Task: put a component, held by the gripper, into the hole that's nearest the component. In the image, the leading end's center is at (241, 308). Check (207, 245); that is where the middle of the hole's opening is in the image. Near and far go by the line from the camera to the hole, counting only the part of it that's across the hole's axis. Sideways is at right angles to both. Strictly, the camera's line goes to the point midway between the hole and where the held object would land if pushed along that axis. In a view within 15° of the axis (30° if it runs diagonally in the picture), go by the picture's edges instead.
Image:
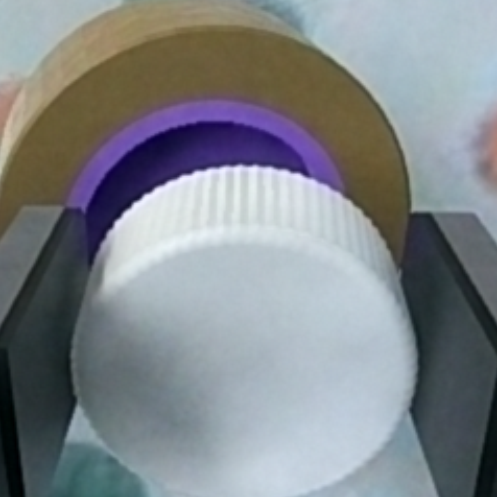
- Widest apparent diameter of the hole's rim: 255 px
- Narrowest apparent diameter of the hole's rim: 227 px
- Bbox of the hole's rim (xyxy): [80, 121, 331, 352]
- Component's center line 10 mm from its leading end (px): (241, 352)
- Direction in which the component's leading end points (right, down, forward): [0.06, -0.54, 0.84]
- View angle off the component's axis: 33 deg
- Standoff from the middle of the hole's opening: 27.9 mm
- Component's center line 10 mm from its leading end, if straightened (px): (258, 348)
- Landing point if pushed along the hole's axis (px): (206, 224)
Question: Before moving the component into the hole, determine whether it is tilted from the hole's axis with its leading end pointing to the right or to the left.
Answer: Right
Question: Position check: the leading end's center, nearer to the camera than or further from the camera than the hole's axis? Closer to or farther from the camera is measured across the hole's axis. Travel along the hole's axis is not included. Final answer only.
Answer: Nearer
